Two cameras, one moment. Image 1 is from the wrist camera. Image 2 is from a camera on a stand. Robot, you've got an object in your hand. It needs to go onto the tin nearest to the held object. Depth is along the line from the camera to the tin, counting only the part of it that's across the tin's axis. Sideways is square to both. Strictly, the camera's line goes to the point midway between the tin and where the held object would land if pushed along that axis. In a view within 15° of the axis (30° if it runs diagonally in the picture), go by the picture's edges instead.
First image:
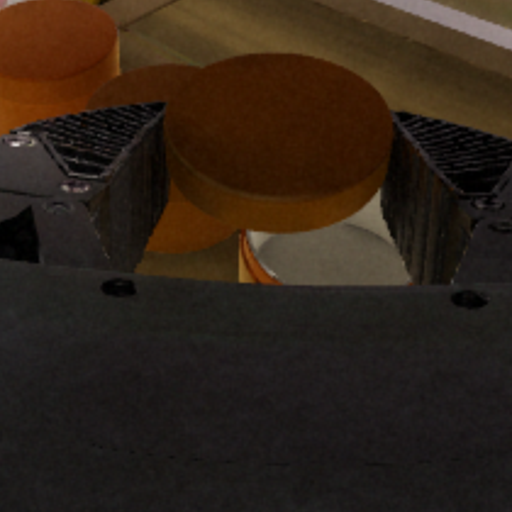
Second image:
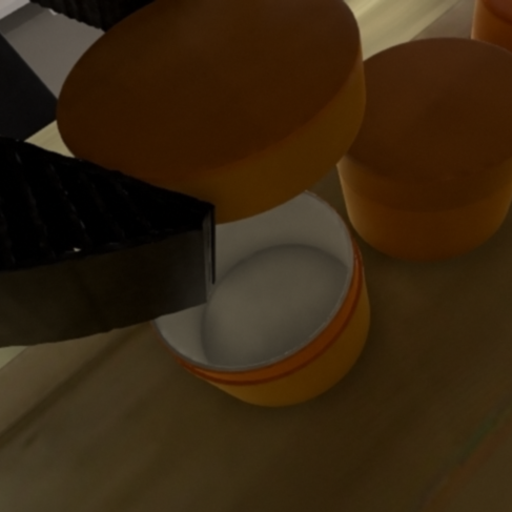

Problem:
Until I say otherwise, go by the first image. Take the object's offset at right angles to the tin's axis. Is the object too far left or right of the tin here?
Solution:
left
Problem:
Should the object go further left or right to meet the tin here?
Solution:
right
